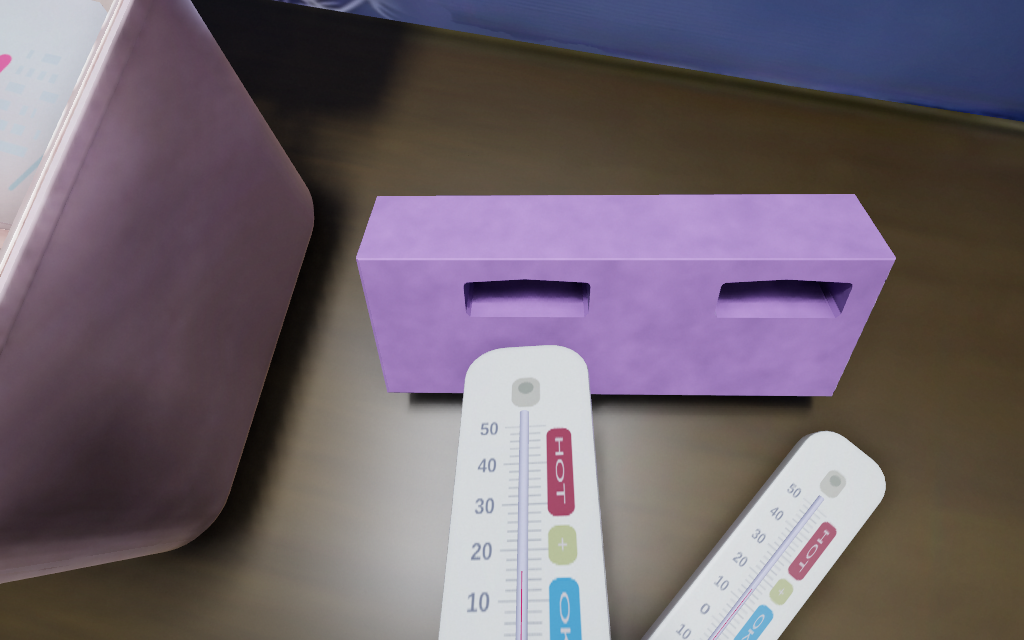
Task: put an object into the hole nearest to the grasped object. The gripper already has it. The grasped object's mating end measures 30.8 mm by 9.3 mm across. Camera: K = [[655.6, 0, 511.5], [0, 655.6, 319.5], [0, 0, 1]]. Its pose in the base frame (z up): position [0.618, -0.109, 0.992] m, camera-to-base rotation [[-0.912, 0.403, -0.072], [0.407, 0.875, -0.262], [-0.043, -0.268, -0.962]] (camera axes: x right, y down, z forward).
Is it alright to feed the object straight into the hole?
Not yet. Turn the object 5 degrees clockwise, as seen from its back end. Then guide it straight in.
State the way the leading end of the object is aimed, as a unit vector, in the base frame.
[-0.35, -0.78, -0.53]
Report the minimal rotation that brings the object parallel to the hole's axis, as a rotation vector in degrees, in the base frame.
[0, 0, -1]
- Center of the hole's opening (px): (526, 298)
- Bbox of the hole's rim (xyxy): [463, 279, 590, 317]
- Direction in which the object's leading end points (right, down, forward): [0.02, -0.68, 0.73]
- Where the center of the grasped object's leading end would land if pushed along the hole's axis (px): (529, 299)
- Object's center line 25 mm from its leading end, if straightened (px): (525, 433)
